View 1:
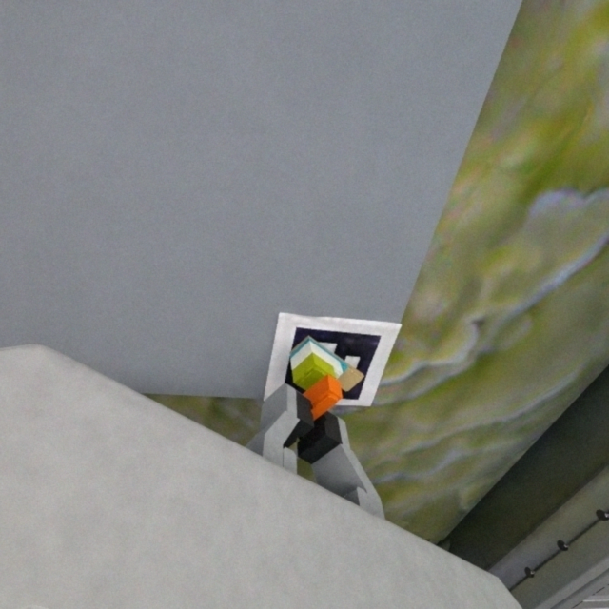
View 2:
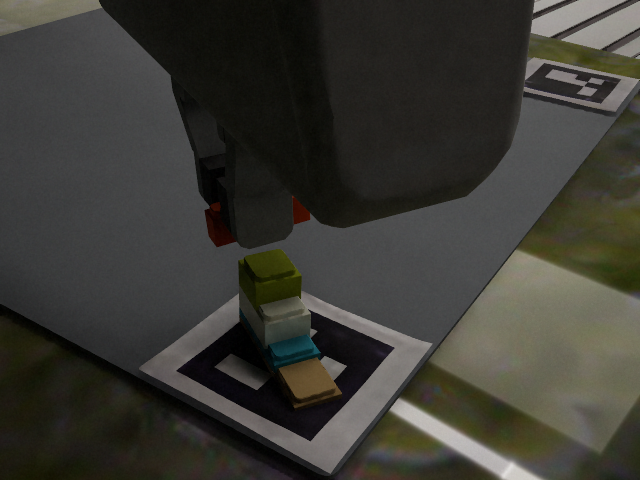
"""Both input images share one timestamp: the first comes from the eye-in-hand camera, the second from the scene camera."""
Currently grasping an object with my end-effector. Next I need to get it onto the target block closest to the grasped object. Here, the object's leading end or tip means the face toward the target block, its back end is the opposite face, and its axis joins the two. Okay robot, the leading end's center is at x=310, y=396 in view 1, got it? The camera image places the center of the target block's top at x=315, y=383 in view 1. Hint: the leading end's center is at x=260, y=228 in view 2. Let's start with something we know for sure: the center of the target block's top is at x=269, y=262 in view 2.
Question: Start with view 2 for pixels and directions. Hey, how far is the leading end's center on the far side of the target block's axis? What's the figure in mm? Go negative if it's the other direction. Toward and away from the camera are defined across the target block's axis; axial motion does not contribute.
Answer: 3.7
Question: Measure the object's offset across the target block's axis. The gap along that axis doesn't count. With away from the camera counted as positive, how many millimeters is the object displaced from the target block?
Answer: 3.7 mm
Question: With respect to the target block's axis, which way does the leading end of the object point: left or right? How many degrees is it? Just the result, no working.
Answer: right, 5.7 degrees
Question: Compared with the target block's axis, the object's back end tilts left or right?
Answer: left
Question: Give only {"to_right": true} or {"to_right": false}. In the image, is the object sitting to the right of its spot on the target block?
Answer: {"to_right": false}
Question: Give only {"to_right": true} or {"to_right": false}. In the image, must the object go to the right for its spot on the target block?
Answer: {"to_right": true}
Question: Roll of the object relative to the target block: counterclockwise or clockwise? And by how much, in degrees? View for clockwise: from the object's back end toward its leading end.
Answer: counterclockwise, 1.2 degrees
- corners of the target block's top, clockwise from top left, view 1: x=296, y=385, x=315, y=368, x=335, y=381, x=316, y=397
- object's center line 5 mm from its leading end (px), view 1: x=310, y=405
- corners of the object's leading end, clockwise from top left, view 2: x=208, y=236, x=300, y=209, x=310, y=219, x=216, y=247
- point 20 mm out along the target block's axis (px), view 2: x=269, y=208
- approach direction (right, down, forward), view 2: [-0.04, 0.85, 0.53]
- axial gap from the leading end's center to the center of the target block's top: 10.6 mm
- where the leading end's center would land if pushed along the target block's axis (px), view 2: x=260, y=256
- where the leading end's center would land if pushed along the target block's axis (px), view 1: x=307, y=380
